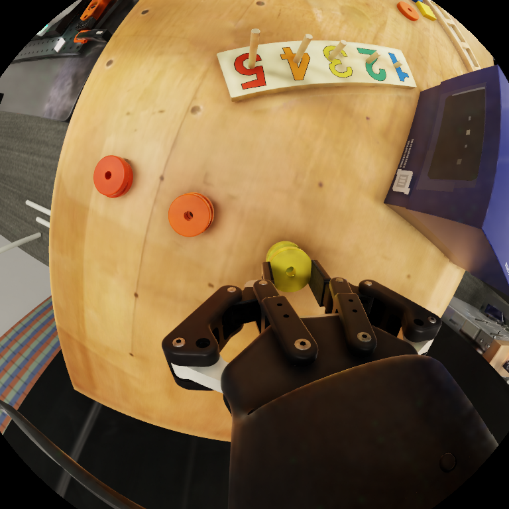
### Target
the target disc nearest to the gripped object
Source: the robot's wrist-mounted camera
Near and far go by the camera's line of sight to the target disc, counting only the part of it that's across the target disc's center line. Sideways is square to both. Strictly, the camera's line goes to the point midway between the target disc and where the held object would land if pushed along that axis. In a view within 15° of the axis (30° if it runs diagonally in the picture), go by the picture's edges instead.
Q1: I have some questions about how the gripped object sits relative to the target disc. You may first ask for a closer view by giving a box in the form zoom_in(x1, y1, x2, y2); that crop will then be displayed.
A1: zoom_in(220, 200, 320, 300)
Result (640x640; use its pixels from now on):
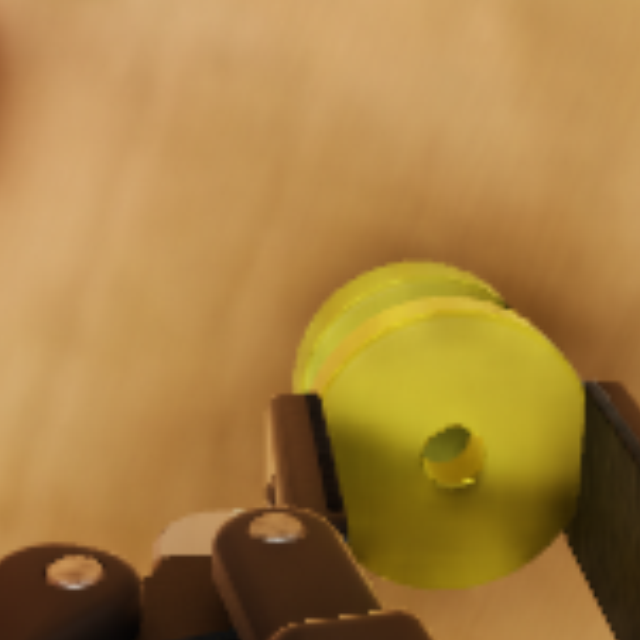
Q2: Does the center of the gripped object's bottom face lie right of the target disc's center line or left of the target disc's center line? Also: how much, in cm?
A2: 0.05 cm left
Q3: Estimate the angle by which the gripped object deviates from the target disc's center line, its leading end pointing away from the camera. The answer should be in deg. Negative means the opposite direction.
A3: 5
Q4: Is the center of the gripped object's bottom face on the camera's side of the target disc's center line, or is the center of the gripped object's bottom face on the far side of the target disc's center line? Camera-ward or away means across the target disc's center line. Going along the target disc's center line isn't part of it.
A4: camera's side
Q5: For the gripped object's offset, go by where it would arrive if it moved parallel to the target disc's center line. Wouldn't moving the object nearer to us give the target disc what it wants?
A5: No
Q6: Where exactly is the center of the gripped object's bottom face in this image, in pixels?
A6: [441, 434]
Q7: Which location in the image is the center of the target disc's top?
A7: [423, 396]
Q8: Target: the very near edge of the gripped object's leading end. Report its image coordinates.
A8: [371, 315]
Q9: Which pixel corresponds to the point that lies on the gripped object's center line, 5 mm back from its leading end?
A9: [447, 446]
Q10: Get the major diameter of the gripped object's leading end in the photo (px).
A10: 282
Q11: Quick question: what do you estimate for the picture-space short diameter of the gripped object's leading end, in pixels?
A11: 264
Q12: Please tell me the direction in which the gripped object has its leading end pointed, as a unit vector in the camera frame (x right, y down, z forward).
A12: [-0.01, -0.24, 0.97]
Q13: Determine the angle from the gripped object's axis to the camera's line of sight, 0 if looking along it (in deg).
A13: 20
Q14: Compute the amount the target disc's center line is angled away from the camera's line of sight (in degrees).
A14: 24
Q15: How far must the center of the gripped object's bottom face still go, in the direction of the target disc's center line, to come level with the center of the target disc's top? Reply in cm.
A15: 2.17 cm
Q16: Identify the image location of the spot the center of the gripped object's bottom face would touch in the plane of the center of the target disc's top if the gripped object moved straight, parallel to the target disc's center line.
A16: [408, 378]
